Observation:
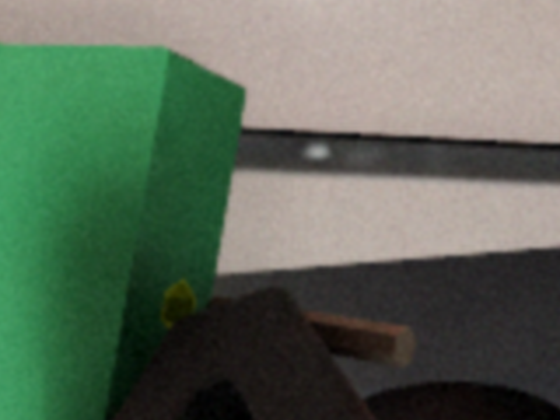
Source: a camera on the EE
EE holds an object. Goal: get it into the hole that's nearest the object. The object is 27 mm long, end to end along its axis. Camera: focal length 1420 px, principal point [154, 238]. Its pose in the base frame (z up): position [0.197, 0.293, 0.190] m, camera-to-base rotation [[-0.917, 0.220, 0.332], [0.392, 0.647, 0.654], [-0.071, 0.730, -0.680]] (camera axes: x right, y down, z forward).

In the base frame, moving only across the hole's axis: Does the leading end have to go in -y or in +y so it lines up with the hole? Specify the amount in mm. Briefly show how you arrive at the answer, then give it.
Move down in the image ≈ -0.2 mm, along [0.34, 0.55, 0.76]
Move away from the camera ≈ -4.0 mm, along [-0.22, 0.83, -0.51]
y: -0.2 × 0.55 + -4.0 × 0.83 = -3.4 mm
=> -y, 3.4 mm

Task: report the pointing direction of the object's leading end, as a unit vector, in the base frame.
[0.87, 0.10, -0.48]

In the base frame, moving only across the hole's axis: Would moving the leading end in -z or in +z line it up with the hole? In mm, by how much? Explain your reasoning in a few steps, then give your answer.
Move down in the image ≈ -0.2 mm, along [0.34, 0.55, 0.76]
Move away from the camera ≈ -4.0 mm, along [-0.22, 0.83, -0.51]
z: -0.2 × 0.76 + -4.0 × -0.51 = 1.9 mm
=> +z, 1.9 mm

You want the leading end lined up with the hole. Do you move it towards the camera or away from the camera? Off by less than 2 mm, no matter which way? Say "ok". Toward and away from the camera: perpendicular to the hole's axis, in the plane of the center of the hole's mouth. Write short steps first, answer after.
Leading end at [213, 314], hole at [178, 307]
Gap along the axis ≈ 2.4 mm
Pushed straight in, it lands at [197, 311]
Its miss has a component of 18.6 px away from the camera
Scale that way ≈ 4.65 px/mm
Offset = 18.6 / 4.65 = 4.0 mm
=> towards

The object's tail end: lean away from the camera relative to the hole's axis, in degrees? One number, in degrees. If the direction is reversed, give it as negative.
-7

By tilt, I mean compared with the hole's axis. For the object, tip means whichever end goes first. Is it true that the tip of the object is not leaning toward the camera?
Yes

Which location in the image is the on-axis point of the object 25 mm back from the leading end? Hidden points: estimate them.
[390, 345]

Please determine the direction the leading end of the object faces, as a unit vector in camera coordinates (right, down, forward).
[-0.73, -0.10, 0.68]

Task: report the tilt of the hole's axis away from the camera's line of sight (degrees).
56 deg

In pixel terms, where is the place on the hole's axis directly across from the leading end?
[195, 309]

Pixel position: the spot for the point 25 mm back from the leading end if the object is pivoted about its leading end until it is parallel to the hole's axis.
[405, 342]
